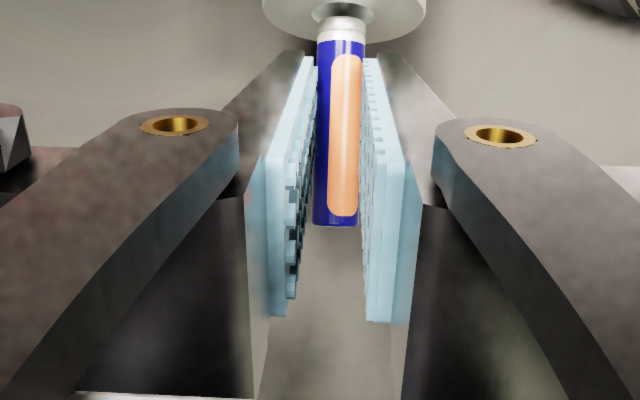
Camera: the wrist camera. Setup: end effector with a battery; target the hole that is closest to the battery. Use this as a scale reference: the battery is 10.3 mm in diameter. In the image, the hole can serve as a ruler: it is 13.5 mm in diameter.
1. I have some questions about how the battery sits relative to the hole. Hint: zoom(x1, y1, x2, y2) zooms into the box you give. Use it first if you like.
zoom(240, 0, 510, 270)
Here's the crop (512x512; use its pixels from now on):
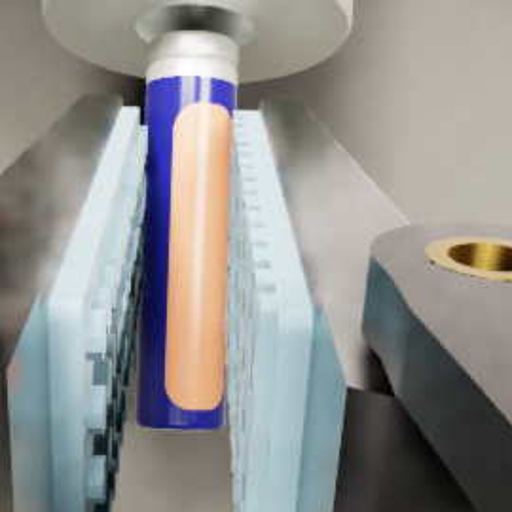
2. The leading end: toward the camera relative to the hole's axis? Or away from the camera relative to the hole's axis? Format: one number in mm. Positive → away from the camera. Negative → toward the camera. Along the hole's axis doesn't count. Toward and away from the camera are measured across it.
0.0
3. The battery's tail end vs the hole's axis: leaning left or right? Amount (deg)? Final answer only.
1.3° right
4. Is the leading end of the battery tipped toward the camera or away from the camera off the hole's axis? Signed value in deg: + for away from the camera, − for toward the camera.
-4.9
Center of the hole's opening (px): [195, 30]
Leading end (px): [193, 34]
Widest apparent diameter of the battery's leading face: 90 px
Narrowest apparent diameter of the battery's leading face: 29 px
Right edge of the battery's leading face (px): [238, 35]
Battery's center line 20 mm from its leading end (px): [187, 212]
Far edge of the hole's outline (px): [194, 53]
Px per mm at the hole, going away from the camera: 3.6
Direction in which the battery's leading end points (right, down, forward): [0.03, -1.00, -0.03]
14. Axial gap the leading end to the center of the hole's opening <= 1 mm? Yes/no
Yes
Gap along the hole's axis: 0.5 mm
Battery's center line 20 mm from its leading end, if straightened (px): [183, 209]
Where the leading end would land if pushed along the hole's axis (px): [193, 30]
